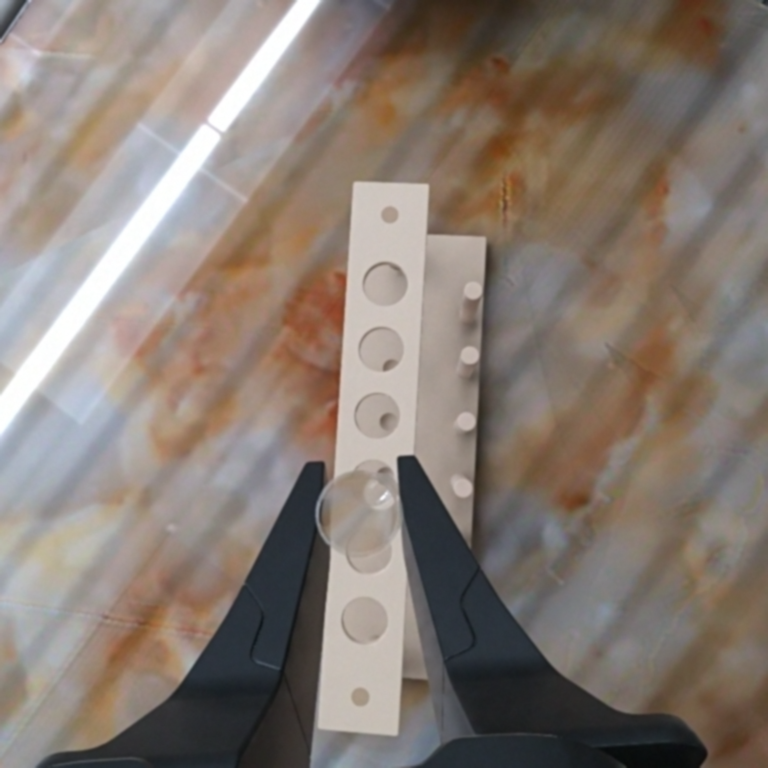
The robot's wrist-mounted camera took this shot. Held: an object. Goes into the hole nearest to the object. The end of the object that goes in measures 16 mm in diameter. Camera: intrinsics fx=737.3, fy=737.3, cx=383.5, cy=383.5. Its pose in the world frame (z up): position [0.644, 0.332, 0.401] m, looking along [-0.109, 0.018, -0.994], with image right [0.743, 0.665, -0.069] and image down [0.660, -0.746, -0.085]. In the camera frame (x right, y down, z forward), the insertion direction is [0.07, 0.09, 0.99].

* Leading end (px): (380, 492)
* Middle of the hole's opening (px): (373, 483)
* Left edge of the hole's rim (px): (350, 483)
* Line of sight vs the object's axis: 1.8 degrees
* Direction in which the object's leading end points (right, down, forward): [0.02, 0.12, 0.99]
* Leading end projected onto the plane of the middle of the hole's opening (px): (381, 492)
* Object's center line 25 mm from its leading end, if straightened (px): (375, 496)

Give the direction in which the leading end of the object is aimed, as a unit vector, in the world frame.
[-0.01, -0.06, -1.00]

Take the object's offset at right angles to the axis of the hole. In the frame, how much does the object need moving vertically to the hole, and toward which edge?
3.7 mm, toward the top edge

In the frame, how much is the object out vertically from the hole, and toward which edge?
3.7 mm, toward the bottom edge

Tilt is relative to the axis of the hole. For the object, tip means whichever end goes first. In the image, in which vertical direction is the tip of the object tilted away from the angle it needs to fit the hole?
Down

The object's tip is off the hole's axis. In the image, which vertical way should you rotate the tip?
Up

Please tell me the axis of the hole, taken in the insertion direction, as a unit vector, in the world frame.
[0.00, 0.00, -1.00]

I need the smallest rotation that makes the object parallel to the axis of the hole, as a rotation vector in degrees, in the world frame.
[4, -1, 0]

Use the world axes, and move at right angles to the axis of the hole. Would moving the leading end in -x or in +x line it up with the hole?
-x

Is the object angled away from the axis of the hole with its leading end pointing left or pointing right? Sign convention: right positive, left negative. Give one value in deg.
-2.9

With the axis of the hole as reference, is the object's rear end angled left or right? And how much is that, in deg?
Right, 2.9 degrees
